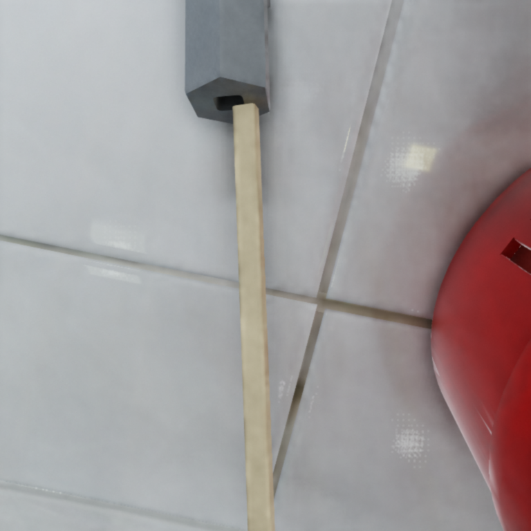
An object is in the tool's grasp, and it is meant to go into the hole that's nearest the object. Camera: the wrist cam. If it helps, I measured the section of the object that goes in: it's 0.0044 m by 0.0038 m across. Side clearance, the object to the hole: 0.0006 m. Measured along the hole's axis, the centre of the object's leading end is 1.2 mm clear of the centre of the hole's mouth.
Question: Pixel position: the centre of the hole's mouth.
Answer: (229, 103)

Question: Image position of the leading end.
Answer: (245, 108)

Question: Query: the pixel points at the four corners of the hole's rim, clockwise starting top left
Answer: (211, 97), (241, 94), (245, 108), (217, 111)

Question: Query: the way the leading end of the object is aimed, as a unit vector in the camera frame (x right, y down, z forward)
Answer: [-0.04, -1.00, 0.00]

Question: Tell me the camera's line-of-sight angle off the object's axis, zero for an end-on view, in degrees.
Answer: 69°

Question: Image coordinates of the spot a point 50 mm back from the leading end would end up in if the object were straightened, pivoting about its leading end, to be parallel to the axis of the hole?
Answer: (250, 380)

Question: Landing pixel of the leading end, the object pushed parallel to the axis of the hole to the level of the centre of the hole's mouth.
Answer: (245, 102)

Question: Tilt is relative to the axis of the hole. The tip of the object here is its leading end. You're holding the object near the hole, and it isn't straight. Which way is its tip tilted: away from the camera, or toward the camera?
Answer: toward

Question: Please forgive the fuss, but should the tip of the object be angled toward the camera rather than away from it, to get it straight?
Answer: No

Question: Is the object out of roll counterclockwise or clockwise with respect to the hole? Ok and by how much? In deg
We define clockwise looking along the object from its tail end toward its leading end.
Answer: Counterclockwise, 9°

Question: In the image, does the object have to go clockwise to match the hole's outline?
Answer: Yes.

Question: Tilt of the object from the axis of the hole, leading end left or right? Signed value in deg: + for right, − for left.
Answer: -1
